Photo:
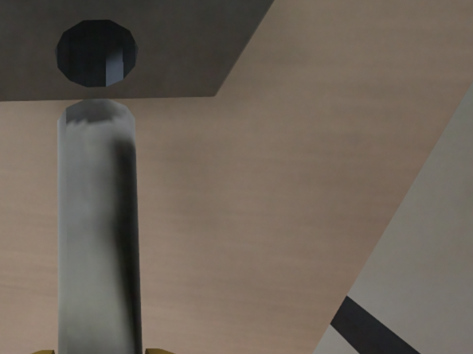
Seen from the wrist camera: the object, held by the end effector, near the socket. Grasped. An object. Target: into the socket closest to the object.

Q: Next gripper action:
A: Tilt the object's tail end 3 deg further from the camera, pivoting on its leading end. Shift the object 1.6 mm nearer to the camera. Then guide it straight in.
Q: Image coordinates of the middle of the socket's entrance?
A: (96, 58)
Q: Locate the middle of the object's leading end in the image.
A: (96, 125)
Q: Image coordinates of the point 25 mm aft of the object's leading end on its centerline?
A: (96, 194)
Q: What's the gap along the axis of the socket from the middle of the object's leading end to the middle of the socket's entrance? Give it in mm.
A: 23.4 mm
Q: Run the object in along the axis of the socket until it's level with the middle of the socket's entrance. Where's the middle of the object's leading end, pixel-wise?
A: (95, 61)
